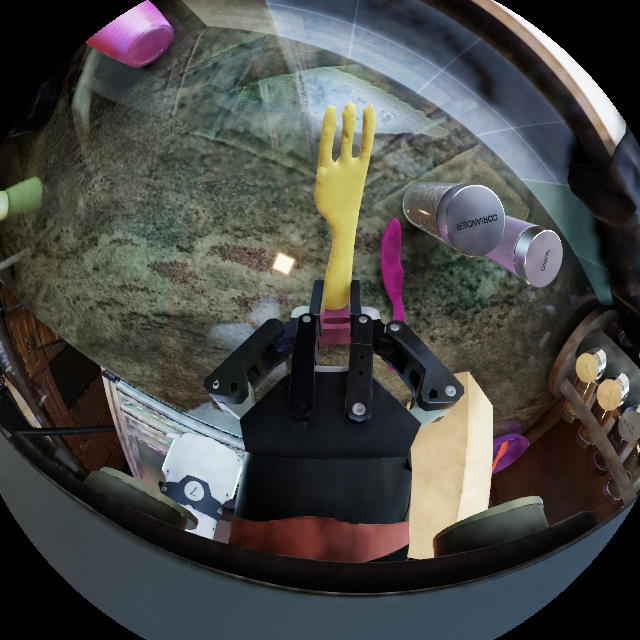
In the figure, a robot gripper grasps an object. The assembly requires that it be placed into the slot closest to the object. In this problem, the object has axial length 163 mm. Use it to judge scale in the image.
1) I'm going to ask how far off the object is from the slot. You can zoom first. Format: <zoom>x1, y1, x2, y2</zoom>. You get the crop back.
<zoom>280, 230, 380, 330</zoom>
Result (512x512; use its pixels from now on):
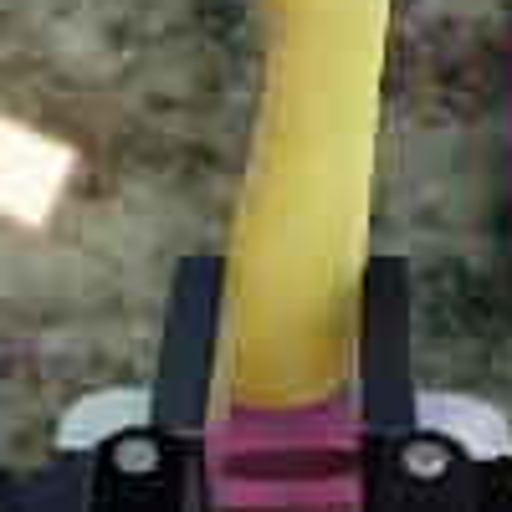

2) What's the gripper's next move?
Shift the object 4 mm to the right and 10 mm toward the viewer. Then guide it straight in.

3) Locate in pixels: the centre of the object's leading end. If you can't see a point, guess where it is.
(276, 403)

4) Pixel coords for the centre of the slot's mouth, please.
(292, 464)

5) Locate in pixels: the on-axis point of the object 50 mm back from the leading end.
(290, 228)

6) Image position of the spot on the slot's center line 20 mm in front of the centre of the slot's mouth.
(300, 404)

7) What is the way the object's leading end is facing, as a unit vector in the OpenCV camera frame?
[0.01, 0.42, 0.91]

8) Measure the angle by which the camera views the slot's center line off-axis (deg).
26.9°

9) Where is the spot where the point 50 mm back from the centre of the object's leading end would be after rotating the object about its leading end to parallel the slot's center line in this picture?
(295, 219)

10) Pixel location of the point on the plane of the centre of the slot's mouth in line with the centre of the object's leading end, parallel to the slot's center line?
(275, 406)
